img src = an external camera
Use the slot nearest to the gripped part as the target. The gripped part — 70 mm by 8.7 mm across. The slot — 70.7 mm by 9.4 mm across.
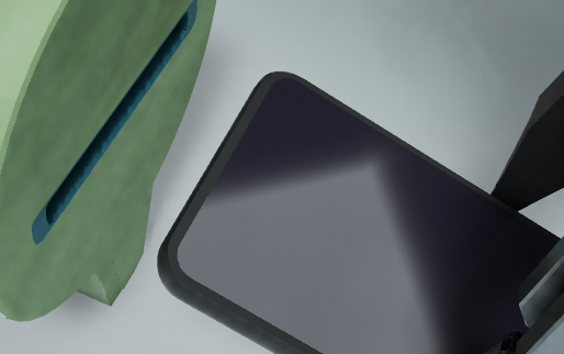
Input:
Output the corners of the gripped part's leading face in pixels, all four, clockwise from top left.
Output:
(266, 66), (156, 253), (148, 266), (256, 82)
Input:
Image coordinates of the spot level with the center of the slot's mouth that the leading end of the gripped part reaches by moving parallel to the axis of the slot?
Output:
(117, 119)
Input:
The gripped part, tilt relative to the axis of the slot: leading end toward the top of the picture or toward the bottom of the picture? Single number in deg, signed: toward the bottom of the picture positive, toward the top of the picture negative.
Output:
-8
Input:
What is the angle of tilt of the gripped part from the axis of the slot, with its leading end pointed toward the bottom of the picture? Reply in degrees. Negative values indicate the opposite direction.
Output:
-8
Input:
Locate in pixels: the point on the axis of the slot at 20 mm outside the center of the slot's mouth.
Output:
(197, 142)
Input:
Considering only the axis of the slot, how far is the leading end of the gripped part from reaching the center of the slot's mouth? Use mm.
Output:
25 mm
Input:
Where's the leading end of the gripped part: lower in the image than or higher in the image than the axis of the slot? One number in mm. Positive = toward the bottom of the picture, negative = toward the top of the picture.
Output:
2
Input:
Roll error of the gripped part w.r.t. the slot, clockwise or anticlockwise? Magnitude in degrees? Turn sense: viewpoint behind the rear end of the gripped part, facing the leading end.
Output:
0°
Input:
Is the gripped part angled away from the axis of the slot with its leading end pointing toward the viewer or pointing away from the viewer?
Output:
Toward
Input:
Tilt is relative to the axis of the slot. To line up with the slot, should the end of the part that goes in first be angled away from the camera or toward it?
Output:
away
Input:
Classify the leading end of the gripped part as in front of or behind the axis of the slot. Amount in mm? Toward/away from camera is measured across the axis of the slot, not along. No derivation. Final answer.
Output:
In front, 2 mm
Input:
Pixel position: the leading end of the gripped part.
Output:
(211, 159)
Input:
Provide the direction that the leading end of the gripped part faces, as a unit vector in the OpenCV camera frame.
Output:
[-0.85, -0.51, -0.14]
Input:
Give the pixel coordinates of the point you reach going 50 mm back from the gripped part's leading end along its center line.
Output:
(384, 263)
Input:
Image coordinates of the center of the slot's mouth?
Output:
(123, 111)
